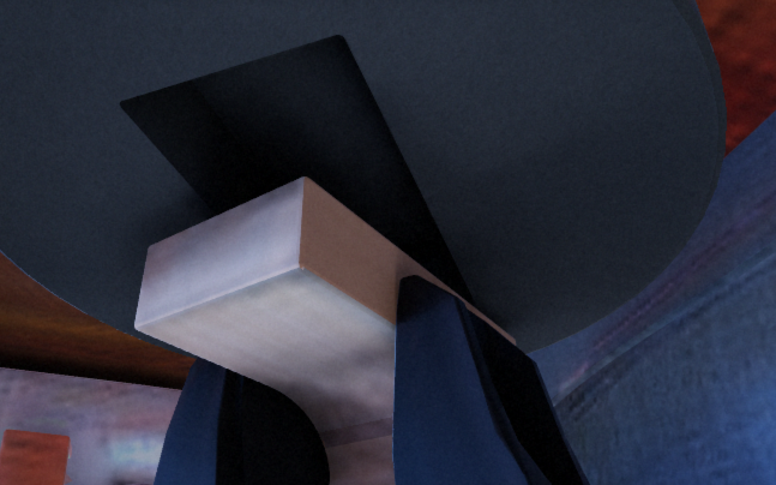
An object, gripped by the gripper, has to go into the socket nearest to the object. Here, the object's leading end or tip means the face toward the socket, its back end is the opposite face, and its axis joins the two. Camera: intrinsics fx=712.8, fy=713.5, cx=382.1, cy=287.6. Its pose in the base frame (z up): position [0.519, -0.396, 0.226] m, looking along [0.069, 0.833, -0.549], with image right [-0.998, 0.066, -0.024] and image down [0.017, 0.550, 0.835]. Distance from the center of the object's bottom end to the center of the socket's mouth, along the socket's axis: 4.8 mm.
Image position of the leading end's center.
(354, 297)
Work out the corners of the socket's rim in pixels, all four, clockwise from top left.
(116, 102), (342, 33), (476, 306), (320, 333)
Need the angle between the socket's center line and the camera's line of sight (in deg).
52°
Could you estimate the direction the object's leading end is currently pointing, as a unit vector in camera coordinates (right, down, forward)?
[0.00, -0.88, 0.47]
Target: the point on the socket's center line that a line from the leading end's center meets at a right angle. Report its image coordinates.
(326, 247)
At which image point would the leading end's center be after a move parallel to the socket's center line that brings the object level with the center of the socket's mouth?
(355, 273)
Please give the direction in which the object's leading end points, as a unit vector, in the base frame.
[0.02, -0.09, -1.00]
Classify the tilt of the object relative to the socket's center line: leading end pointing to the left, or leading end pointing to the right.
left
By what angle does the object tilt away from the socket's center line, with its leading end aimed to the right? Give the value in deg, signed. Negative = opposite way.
-2
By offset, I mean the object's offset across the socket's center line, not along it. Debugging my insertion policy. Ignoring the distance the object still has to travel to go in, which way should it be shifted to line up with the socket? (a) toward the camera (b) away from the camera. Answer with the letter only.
a
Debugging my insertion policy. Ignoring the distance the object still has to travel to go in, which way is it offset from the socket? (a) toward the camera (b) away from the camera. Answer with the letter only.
b
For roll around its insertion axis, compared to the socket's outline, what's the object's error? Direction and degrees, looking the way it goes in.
Counterclockwise 14°
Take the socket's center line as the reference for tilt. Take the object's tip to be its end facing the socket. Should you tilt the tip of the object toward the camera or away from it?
away
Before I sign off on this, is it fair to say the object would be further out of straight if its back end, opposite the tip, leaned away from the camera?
Yes
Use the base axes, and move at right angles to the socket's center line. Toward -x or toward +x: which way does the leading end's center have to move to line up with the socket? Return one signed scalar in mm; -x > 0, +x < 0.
-2.8
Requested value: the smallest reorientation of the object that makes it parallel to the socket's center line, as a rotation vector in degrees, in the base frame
[5, 1, 0]
